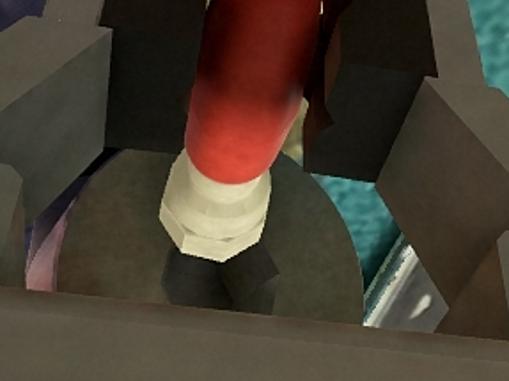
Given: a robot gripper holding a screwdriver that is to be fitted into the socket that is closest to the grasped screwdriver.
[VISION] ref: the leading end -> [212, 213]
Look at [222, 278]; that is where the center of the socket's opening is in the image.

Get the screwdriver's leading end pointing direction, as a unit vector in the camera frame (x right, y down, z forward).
[-0.20, 0.64, 0.74]
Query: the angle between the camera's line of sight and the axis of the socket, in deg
25.6
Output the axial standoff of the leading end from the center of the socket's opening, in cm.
0.39
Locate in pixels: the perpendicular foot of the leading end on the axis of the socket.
[231, 271]
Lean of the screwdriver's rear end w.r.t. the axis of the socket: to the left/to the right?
Left
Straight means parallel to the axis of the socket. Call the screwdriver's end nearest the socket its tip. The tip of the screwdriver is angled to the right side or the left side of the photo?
It is angled to the right side.
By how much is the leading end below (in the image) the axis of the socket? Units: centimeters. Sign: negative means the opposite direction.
-0.82
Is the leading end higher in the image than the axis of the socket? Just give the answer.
Yes
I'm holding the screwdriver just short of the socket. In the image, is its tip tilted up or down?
Down
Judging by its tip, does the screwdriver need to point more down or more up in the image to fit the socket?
up
